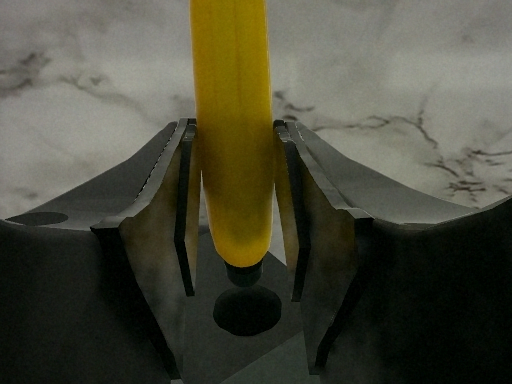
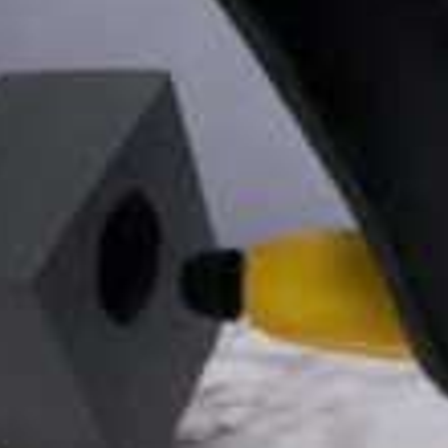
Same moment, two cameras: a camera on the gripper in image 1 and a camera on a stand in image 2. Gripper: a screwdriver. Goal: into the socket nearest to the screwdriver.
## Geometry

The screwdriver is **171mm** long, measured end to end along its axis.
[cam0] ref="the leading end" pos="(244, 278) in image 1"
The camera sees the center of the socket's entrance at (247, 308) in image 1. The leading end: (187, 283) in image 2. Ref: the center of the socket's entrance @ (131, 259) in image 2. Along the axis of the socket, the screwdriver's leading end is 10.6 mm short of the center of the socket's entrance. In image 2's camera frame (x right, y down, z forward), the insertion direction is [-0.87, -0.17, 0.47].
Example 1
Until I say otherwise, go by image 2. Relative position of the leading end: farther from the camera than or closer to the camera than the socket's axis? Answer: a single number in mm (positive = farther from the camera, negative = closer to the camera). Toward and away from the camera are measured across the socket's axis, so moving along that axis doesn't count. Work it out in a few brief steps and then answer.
Image 2: leading end at (187, 283), socket at (131, 259)
Image 1: leading end at (244, 278), socket at (247, 308)
Let g be the gap along the axis, d the offset away from image 2's camera, and s the offset downward in image 2
s ≈ 3.0 mm
In image 2 it looks 9.9 mm out along the axis: 0.89 g + 0.46 d - 0.01 s = 9.9
In image 1 it looks -0.1 mm across the axis (right is positive): -0.96 d + 0.27 s = -0.1
Solving: g = 10.7 mm, d = 0.9 mm
Answer: 0.9
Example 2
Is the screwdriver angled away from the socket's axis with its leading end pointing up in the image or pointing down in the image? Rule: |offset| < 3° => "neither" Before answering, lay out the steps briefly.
Leading end at (187, 283)
20 mm back along its center line: (300, 288)
If it were straight, that would be at (300, 299)
The difference has a component of 10.6 px up in the image
At about 6.27 px/mm, that's 10.6 / 6.27 = 1.7 mm
Its back end leans asin(1.7 / 20) = 5° that way, so its leading end points down in the image
Answer: Down
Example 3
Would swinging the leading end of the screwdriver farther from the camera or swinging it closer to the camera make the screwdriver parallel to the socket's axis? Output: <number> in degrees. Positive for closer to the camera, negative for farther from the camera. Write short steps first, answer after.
If it were straight, the screwdriver would be seen about 67° from end-on
It's seen about 65° from end-on
Its back end leans 67 - 65 = 2° closer to the camera, so its leading end points farther from the camera
Answer: 2
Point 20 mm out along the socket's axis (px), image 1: (244, 263)
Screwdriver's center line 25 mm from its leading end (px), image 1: (241, 222)
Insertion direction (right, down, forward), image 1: [0.04, 0.84, 0.54]
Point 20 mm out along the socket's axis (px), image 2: (239, 272)
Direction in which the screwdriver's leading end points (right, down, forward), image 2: [-0.86, -0.08, 0.51]
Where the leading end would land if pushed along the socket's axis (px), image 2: (131, 276)
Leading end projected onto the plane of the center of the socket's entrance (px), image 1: (246, 301)
